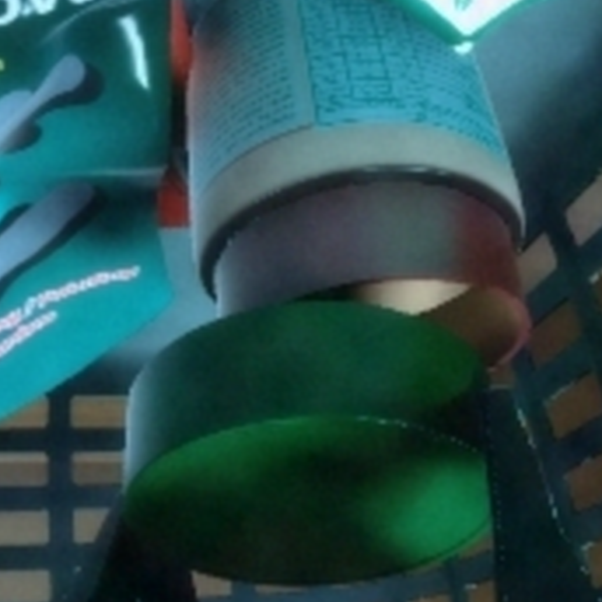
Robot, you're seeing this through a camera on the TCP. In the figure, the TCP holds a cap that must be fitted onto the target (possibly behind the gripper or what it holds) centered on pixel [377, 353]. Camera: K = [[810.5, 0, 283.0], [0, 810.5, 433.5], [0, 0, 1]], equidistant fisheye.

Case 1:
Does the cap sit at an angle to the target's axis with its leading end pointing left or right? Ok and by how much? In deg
Right, 2 degrees
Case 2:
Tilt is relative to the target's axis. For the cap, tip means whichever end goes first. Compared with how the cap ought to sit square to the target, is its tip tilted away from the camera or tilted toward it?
Away from the camera
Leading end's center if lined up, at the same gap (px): (386, 410)
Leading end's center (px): (311, 419)
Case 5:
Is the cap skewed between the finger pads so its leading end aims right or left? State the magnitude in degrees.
Left, 1 degree
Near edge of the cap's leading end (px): (289, 301)
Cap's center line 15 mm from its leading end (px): (315, 492)
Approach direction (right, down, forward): [-0.10, -0.94, 0.32]
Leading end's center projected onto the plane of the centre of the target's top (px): (304, 362)
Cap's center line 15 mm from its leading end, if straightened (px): (320, 498)
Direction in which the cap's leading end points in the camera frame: [-0.03, -0.86, 0.52]
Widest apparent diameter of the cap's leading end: 365 px
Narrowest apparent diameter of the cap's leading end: 199 px
